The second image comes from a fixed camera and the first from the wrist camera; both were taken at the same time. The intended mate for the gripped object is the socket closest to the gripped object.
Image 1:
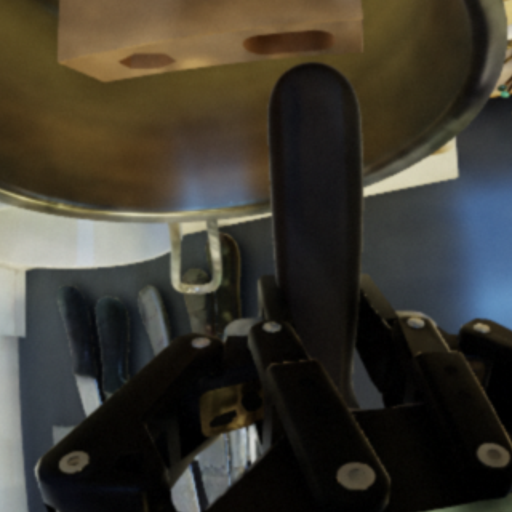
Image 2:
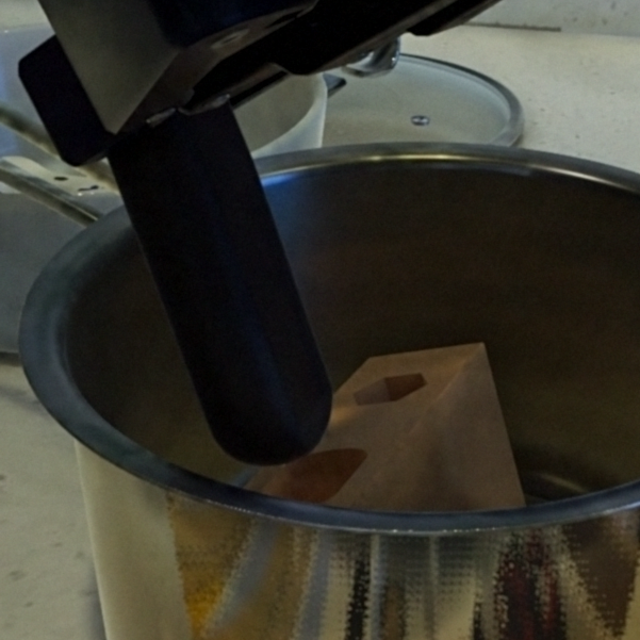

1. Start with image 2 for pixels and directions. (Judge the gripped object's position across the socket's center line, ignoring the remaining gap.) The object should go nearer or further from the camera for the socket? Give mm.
Further, 6.6 mm.

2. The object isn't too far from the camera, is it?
No, it isn't.

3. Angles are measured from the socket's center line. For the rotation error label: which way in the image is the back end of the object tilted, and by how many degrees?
Left, 3°

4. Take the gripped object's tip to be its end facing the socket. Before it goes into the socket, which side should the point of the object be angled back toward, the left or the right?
It should be angled back toward the left.

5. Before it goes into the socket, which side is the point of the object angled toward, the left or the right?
It's angled toward the right.

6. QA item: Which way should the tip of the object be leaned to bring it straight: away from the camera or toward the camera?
The tip should be leaned 3° away from the camera.

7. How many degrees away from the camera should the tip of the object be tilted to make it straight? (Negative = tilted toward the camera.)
3°

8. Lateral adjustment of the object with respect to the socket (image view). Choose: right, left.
Right
